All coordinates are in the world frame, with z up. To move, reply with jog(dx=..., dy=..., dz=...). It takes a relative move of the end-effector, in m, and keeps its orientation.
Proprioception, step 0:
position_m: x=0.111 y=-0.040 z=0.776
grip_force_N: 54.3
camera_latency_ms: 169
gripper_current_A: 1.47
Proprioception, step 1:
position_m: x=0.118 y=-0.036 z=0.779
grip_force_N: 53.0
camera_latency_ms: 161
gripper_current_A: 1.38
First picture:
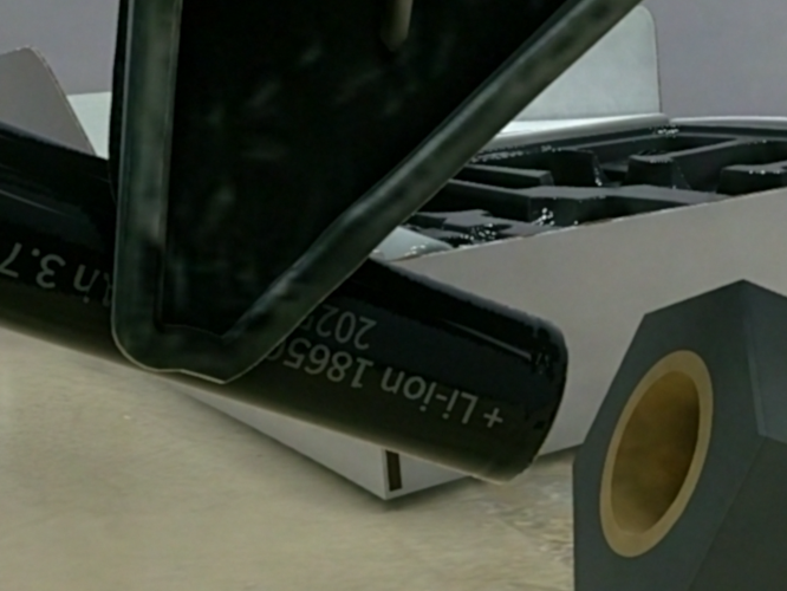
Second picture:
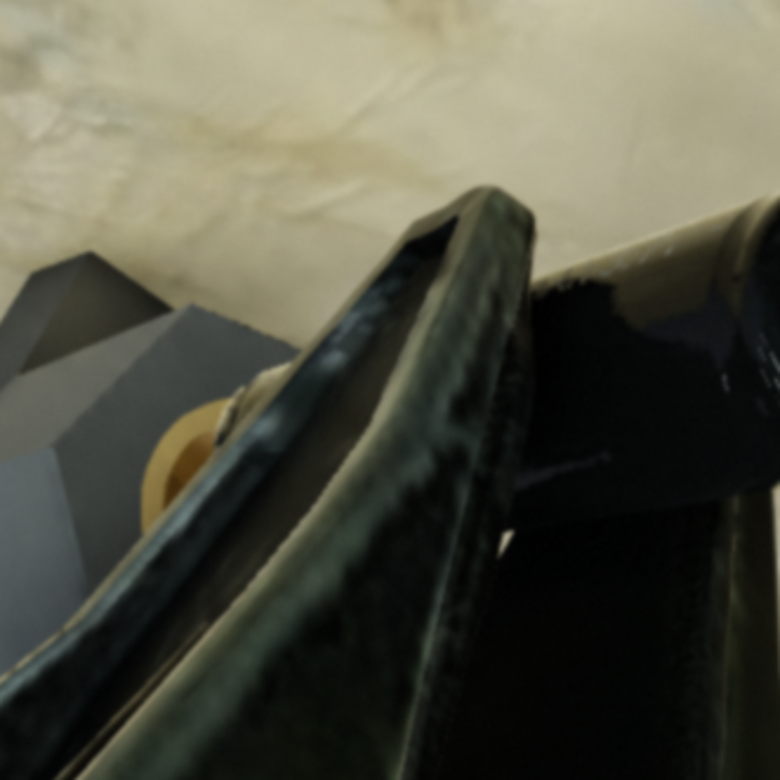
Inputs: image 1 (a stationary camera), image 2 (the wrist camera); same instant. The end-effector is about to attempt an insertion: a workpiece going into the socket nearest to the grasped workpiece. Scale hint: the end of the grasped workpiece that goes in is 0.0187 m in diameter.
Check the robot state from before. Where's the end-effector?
x=0.118 y=-0.036 z=0.779
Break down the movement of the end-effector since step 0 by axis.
x=0.007 y=0.004 z=0.003
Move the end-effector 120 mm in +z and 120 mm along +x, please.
jog(dx=0.120, dy=0.000, dz=0.120)
